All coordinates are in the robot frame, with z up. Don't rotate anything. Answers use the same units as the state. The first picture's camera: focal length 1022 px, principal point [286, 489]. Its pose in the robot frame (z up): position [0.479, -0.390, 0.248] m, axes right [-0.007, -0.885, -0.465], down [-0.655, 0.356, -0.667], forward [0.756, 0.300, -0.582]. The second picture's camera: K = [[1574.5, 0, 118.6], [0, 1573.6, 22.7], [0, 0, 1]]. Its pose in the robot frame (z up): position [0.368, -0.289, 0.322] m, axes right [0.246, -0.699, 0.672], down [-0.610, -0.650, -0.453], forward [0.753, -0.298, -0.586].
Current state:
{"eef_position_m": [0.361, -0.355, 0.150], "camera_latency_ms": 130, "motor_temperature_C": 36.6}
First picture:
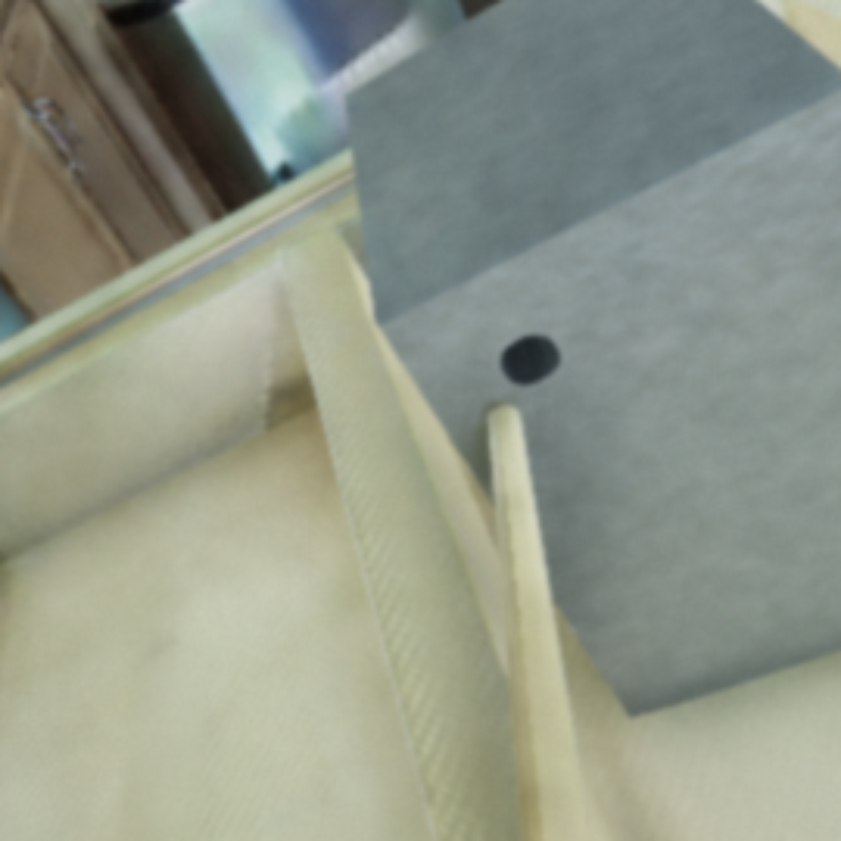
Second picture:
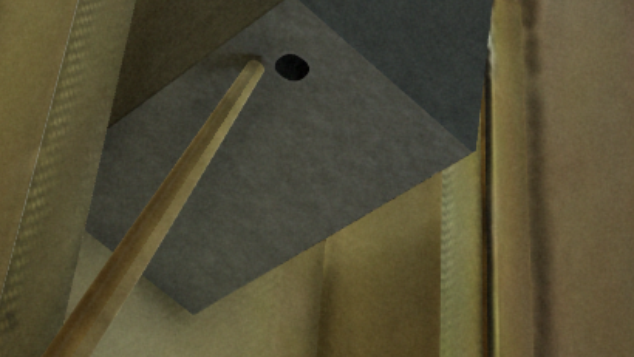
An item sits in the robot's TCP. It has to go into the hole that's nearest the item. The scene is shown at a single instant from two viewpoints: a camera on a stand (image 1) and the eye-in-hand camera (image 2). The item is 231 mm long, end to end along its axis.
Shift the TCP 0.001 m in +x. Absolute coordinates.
[0.362, -0.355, 0.150]
